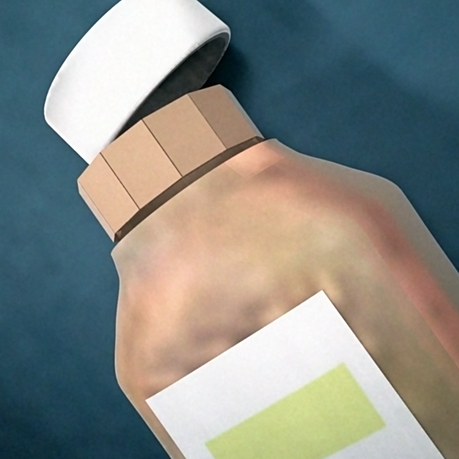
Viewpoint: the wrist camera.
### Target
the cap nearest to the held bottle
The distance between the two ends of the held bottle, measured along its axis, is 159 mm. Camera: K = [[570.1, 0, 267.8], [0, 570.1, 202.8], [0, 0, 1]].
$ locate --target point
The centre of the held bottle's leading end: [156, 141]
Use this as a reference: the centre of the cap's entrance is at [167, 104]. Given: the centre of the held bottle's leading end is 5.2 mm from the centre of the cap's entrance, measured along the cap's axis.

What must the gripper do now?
Tilt the held bottle's rear end 12° up in the image and 6° away from the camera, pivoting on its leading end. Move the held bottle 7.3 mm up in the image and 10.5 mm away from the camera. Then guide it straight in.
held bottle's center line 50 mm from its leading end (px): [303, 350]
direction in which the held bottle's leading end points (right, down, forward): [-0.58, -0.81, 0.04]
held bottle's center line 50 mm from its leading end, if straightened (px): [341, 308]
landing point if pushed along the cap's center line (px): [136, 123]
